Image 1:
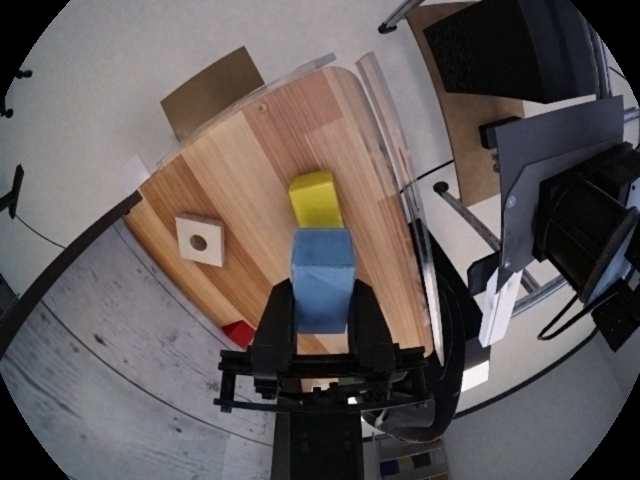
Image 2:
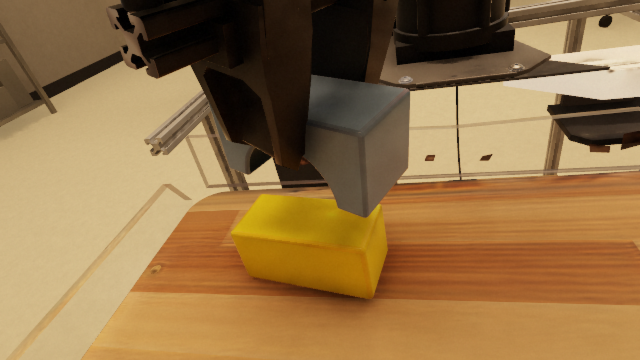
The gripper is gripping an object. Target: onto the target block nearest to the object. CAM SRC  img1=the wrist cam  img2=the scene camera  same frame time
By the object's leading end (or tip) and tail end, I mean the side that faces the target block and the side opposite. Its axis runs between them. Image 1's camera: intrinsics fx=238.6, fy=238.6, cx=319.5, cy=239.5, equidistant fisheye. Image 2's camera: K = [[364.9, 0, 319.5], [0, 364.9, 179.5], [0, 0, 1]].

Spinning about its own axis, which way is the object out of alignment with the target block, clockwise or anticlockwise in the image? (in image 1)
It's out clockwise.
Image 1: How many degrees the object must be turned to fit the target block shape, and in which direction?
14° counterclockwise
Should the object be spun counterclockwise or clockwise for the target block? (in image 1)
Counterclockwise
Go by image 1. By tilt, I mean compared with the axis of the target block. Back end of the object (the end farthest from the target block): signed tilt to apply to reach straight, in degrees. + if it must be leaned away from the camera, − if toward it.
-5°
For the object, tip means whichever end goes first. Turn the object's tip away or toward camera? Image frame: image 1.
away
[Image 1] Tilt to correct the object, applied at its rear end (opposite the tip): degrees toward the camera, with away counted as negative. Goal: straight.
5°
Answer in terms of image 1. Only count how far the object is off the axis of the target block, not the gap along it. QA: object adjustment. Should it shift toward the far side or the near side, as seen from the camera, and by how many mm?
Near side, 13 mm
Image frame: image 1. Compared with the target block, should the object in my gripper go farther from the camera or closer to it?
It should go closer to the camera.
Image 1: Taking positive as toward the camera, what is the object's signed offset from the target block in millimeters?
-13 mm
